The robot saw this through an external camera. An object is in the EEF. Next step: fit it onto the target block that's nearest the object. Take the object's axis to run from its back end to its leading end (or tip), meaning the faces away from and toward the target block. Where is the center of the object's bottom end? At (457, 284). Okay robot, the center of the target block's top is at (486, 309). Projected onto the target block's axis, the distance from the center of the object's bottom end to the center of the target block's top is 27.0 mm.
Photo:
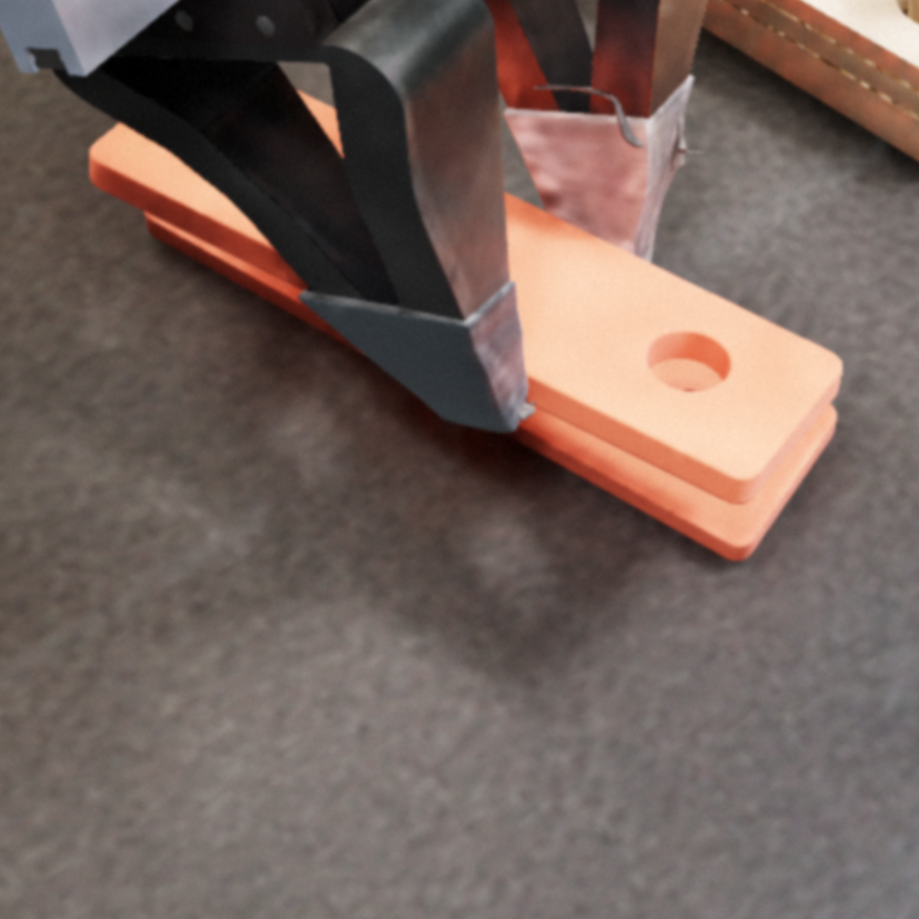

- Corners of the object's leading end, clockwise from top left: (81, 182), (212, 77), (844, 388), (738, 521)
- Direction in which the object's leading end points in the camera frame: [-0.13, 0.72, 0.69]
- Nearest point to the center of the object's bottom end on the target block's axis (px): (486, 207)
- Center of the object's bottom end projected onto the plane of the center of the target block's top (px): (458, 383)

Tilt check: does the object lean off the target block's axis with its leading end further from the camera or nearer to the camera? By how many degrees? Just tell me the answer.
13° nearer

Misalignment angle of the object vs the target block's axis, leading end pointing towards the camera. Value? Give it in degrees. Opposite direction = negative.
13

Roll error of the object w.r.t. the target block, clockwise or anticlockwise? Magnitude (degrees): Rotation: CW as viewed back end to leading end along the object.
0°

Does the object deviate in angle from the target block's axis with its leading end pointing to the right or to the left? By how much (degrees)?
4° left

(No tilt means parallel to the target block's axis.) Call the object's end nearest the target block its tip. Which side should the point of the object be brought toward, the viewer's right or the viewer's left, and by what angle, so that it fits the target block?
The viewer's right, 4°

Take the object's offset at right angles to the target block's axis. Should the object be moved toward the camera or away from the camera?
away from the camera

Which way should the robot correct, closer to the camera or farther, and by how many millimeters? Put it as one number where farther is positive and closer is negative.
+13.3 mm
